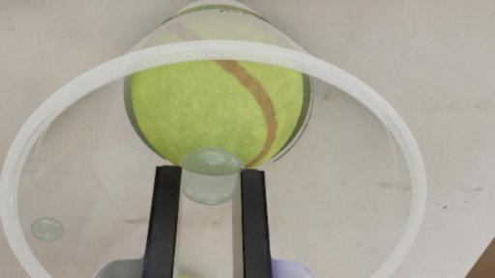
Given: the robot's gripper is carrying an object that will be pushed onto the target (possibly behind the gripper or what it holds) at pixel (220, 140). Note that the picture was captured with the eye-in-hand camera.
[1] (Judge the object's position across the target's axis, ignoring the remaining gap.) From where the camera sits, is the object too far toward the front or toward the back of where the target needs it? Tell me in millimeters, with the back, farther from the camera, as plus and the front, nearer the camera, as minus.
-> +5 mm

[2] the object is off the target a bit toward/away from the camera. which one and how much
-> away, 5 mm

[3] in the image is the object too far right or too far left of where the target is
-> too far left

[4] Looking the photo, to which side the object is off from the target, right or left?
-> Left
